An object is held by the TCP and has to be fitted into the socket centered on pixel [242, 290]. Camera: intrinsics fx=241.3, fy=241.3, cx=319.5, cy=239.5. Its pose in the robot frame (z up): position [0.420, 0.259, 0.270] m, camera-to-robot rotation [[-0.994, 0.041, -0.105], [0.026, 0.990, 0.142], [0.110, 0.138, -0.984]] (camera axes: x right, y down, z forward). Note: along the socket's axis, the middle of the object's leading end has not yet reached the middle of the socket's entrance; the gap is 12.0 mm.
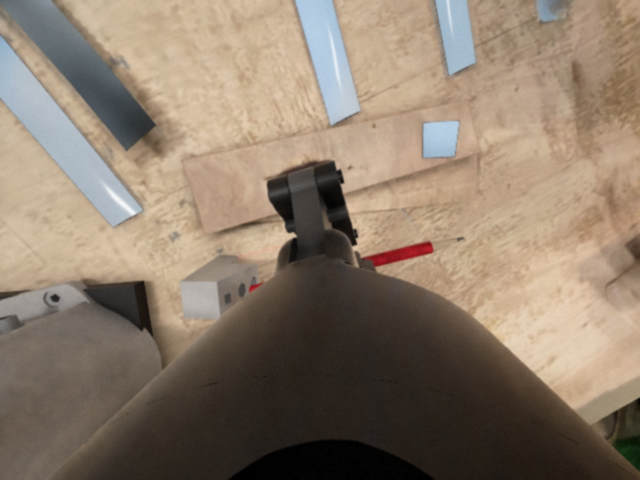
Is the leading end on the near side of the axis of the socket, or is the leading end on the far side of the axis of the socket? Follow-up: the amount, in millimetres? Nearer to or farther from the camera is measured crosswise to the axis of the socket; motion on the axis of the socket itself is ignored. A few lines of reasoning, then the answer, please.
Leading end at [251, 291], socket at [242, 290]
Gap along the axis ≈ 12.0 mm
Pushed straight in, it lands at [237, 291]
Its miss has a component of 5.0 px to the near side
Scale that way ≈ 0.66 px/mm
Offset = 5.0 / 0.66 = 7.6 mm
Final answer: 7.6 mm to the near side
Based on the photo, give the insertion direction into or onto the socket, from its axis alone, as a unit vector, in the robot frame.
[0.95, 0.04, -0.30]
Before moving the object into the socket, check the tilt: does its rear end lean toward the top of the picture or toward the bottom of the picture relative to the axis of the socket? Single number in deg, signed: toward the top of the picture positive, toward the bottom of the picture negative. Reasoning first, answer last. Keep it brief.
Leading end at [251, 291]
50 mm back along its center line: [313, 276]
If it were straight, that would be at [314, 292]
The difference has a component of 16.1 px toward the top of the picture
At about 1.37 px/mm, that's 16.1 / 1.37 = 11.8 mm
Its rear end leans asin(11.8 / 50) = 14° that way, so its leading end points toward the bottom of the picture
Final answer: 14
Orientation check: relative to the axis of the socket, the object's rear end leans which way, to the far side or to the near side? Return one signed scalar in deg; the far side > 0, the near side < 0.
3
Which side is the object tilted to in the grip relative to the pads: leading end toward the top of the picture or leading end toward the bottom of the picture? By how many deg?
0°
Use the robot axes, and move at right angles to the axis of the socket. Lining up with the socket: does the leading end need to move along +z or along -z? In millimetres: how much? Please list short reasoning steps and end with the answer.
Move toward the bottom of the picture ≈ -1.2 mm, along [0.07, 0.94, 0.34]
Move to the far side ≈ 7.6 mm, along [-0.30, 0.35, -0.89]
z: -1.2 × 0.34 + 7.6 × -0.89 = -7.2 mm
Final answer: 7.2 mm -z
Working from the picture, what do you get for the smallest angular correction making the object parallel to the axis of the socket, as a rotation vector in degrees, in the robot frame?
[-4, 8, -11]
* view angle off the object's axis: 67°
